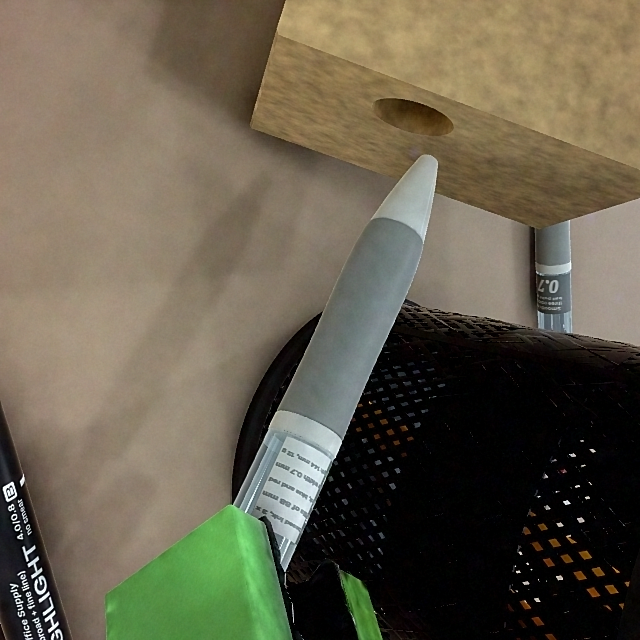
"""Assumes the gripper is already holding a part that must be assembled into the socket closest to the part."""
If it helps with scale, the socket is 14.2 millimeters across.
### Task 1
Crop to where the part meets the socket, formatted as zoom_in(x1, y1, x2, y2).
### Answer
zoom_in(280, 70, 630, 420)
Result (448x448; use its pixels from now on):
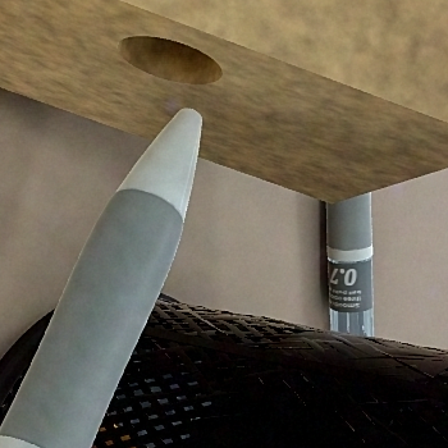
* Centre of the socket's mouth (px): x=169, y=61
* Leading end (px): x=190, y=115
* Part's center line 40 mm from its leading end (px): x=71, y=378
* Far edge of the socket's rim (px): x=164, y=79
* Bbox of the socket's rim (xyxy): [117, 36, 221, 84]
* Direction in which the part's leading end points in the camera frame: [0.40, -0.85, 0.34]
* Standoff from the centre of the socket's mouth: 5.2 mm
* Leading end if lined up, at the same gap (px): x=158, y=98
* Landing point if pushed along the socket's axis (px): x=201, y=79
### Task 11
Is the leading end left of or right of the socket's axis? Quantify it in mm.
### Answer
Right, 4.8 mm
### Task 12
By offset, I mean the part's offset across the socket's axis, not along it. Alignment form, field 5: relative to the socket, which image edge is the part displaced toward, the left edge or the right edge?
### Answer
Right edge
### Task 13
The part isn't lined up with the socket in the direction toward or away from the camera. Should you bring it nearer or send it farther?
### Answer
Nearer
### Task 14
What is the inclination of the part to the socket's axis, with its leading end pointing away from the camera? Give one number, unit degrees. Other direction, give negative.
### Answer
16
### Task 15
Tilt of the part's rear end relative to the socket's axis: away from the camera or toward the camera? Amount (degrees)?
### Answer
Toward, 16°
